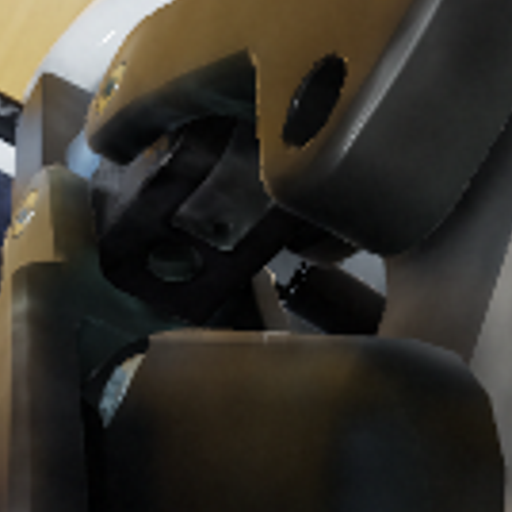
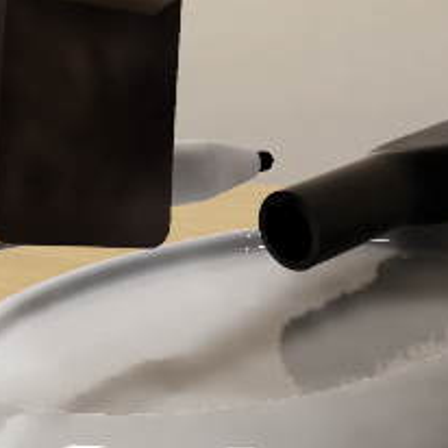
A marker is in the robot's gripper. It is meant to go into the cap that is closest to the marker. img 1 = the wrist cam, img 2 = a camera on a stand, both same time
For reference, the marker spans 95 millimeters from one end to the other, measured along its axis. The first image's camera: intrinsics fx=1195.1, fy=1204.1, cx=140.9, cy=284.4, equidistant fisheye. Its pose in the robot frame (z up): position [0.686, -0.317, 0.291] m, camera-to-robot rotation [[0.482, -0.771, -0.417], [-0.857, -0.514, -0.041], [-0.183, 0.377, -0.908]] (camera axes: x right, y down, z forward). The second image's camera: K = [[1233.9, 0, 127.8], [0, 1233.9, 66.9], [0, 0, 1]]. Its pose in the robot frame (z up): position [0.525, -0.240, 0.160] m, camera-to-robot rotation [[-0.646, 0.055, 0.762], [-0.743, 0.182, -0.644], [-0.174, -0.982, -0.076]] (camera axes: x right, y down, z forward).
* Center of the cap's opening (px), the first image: (296, 277)
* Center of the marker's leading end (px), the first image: (292, 299)
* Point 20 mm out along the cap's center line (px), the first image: (180, 206)
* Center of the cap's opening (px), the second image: (287, 231)
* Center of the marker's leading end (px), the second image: (274, 159)
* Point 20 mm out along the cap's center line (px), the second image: (164, 283)
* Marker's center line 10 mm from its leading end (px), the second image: (211, 168)
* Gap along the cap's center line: 0.0 mm
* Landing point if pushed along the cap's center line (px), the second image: (274, 159)
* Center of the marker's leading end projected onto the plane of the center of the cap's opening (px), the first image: (292, 299)
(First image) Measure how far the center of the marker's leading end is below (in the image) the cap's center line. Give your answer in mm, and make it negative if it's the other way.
3.0
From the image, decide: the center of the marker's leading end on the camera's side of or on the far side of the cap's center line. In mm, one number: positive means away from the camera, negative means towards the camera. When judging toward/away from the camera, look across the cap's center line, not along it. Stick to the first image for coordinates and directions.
-8.2
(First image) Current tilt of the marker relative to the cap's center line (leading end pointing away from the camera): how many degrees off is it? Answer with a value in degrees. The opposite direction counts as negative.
8
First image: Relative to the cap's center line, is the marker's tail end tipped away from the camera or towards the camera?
Towards
